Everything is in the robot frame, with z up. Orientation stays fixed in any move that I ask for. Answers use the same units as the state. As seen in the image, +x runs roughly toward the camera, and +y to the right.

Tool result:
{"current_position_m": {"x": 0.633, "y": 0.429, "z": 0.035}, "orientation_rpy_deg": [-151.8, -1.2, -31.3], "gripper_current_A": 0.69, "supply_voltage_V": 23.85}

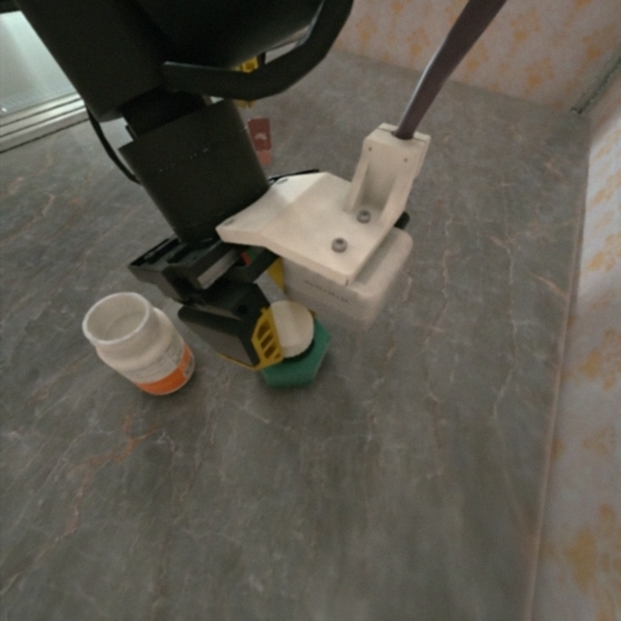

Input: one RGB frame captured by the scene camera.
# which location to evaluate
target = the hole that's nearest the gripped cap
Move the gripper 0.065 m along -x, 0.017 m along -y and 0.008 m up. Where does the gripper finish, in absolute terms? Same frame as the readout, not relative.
{"x": 0.568, "y": 0.412, "z": 0.043}
